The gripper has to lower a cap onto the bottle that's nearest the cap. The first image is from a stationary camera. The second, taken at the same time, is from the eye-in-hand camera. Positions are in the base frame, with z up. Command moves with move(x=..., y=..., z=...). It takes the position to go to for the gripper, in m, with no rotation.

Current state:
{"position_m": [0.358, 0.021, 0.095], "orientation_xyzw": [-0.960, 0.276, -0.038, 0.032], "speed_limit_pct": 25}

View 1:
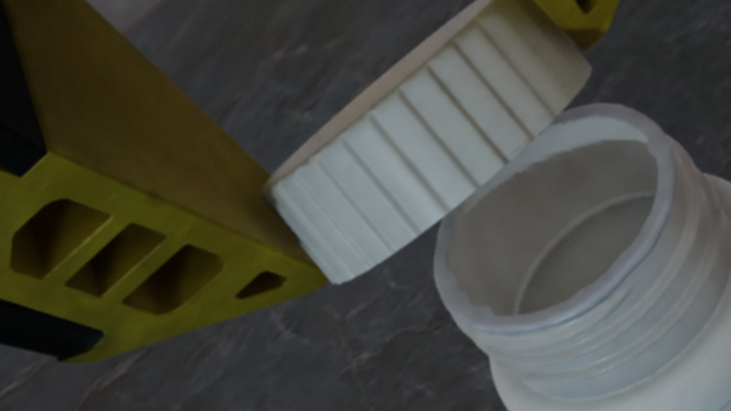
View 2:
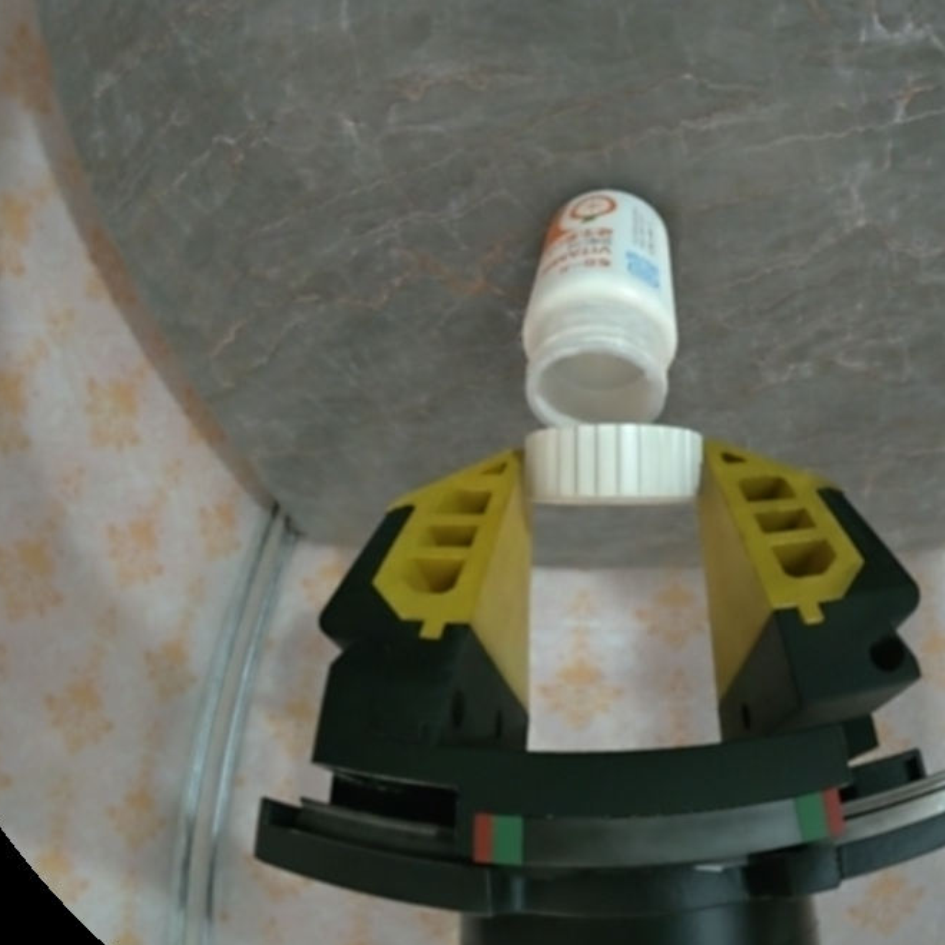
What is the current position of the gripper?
[0.358, 0.021, 0.095]
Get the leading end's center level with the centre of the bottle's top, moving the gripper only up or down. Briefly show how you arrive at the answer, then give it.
Now at [0.358, 0.021, 0.095]
Move by [0.000, 0.000, -0.013]
x: 0.358 + 0.000 = 0.358
y: 0.021 + 0.000 = 0.021
z: 0.095 - 0.013 = 0.082
Final answer: move(x=0.358, y=0.021, z=0.082)
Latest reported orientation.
[-0.960, 0.276, -0.038, 0.032]
